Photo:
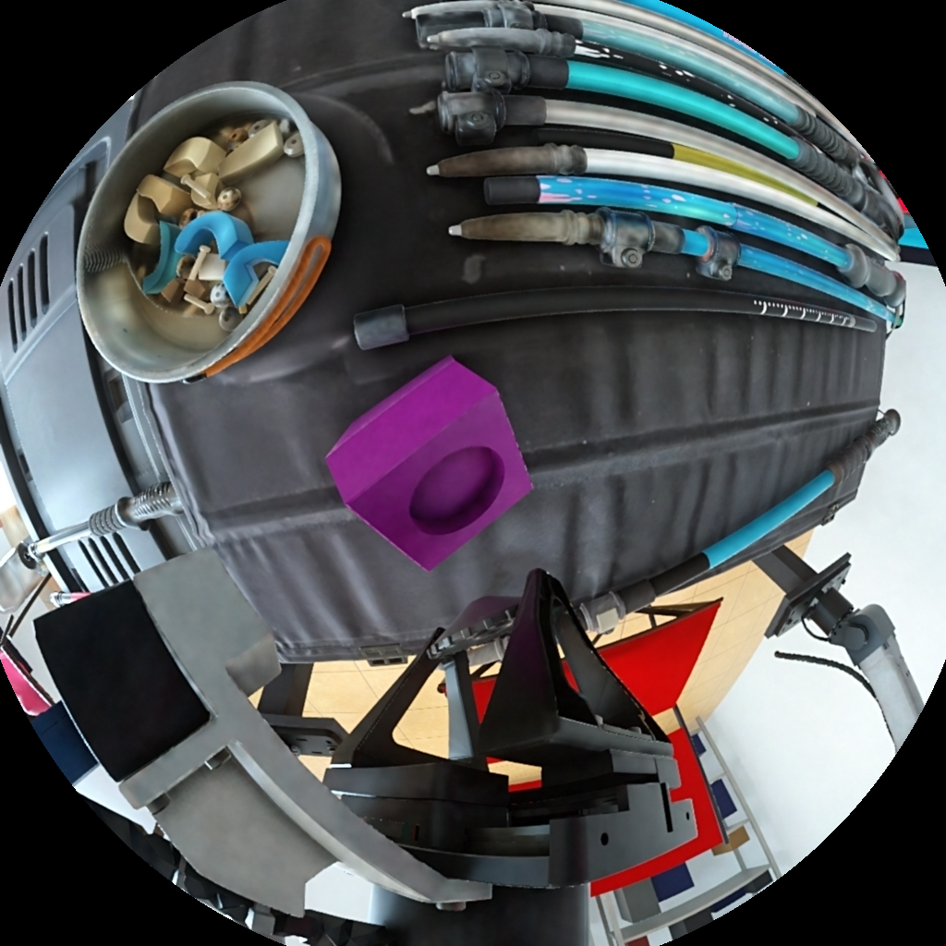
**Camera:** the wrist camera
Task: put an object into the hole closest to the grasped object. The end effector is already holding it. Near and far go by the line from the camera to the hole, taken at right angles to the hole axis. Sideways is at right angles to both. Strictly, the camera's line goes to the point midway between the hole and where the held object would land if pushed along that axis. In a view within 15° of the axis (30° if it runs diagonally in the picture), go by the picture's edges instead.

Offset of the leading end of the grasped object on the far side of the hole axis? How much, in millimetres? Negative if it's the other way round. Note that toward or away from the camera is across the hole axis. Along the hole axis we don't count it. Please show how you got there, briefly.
Leading end at (479, 601), hole at (460, 493)
Gap along the axis ≈ 30.5 mm
Pushed straight in, it lands at (442, 550)
Its miss has a component of 34.1 px away from the camera
Scale that way ≈ 1.38 px/mm
Offset = 34.1 / 1.38 = 24.7 mm
So: 24.7

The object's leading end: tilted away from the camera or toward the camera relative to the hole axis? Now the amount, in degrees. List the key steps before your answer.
Leading end at (479, 601)
10 mm back along its center line: (489, 623)
If it were straight, that would be at (493, 619)
The difference has a component of 1.5 px away from the camera
At about 0.83 px/mm, that's 1.5 / 0.83 = 1.8 mm
Its tail end leans asin(1.8 / 10) = 10° that way, so its leading end points toward the camera
So: toward, 10°

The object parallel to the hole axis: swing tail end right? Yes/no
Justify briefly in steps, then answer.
Leading end at (479, 601)
10 mm back along its center line: (489, 623)
If it were straight, that would be at (493, 619)
The difference has a component of 5.6 px left
At about 2.52 px/mm, that's 5.6 / 2.52 = 2.2 mm
Its tail end leans asin(2.2 / 10) = 13° that way, so its leading end points right
So: yes

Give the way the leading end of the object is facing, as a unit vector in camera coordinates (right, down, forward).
[-0.39, -0.77, 0.51]

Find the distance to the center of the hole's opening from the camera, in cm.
13.9 cm

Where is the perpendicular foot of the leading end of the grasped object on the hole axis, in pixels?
(505, 546)
